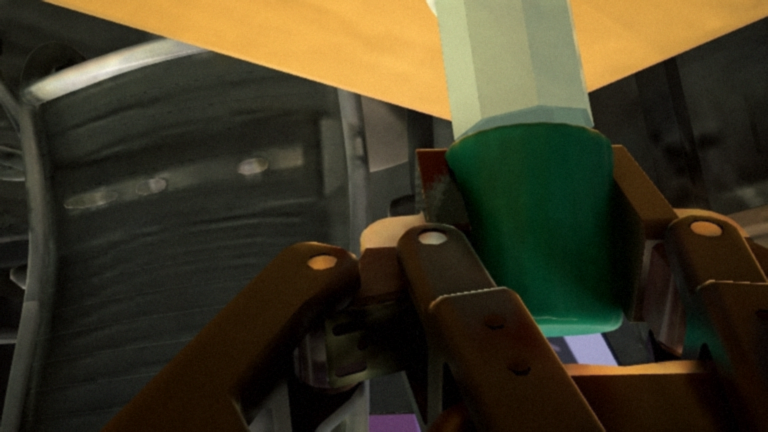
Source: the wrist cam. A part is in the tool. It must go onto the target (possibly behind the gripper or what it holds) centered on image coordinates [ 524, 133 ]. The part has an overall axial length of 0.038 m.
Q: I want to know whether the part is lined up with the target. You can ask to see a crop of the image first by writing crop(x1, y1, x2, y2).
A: crop(380, 20, 760, 400)
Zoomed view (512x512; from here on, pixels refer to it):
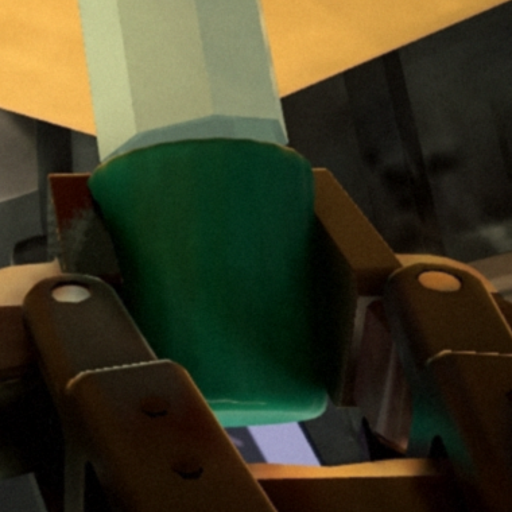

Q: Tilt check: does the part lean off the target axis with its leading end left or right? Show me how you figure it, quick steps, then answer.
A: Leading end at (197, 172)
30 mm back along its center line: (207, 364)
If it were straight, that would be at (230, 361)
The difference has a component of 22.8 px left
At about 6.84 px/mm, that's 22.8 / 6.84 = 3.3 mm
Its back end leans asin(3.3 / 30) = 6° that way, so its leading end points right
Answer: right

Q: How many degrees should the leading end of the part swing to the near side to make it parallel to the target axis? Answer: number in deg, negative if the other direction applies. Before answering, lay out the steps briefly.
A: Leading end at (197, 172)
30 mm back along its center line: (207, 364)
If it were straight, that would be at (230, 361)
The difference has a component of 0.1 px to the far side
At about 0.97 px/mm, that's 0.1 / 0.97 = 0.1 mm
Its back end leans asin(0.1 / 30) = 0° that way
Answer: 0

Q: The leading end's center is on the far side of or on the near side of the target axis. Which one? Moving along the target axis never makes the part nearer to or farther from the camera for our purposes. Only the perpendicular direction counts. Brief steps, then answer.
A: Leading end at (197, 172), target at (194, 153)
Gap along the axis ≈ 2.3 mm
Pushed straight on, it lands at (195, 158)
Its miss has a component of 5.7 px to the far side
Scale that way ≈ 2.15 px/mm
Offset = 5.7 / 2.15 = 2.7 mm
Answer: far side
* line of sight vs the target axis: 70°
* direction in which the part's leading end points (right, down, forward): [-0.01, -0.97, 0.23]
